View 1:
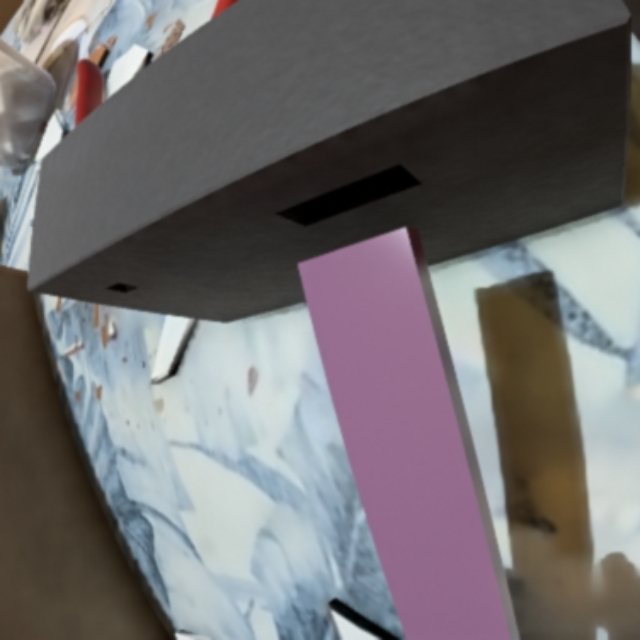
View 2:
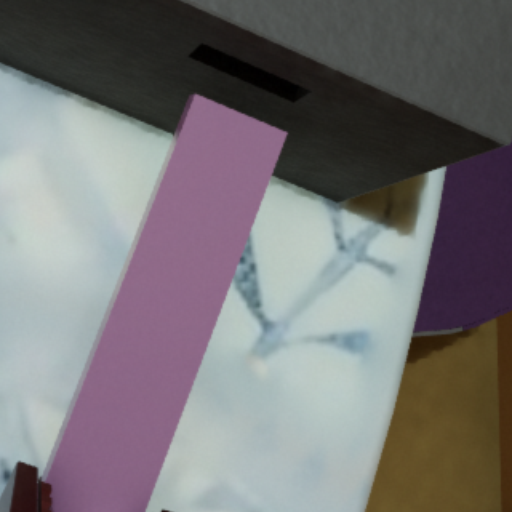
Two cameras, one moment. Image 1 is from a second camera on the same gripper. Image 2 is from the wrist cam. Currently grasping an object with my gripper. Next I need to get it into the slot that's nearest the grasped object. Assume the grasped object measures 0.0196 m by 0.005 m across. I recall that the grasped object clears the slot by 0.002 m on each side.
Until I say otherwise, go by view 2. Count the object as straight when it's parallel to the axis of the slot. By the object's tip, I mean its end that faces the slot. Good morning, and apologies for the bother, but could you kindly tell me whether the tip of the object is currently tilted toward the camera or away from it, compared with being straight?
Toward

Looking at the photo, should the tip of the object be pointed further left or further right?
It should be pointed further left.

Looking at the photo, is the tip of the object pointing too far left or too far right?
It's pointing too far right.

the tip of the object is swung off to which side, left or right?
right
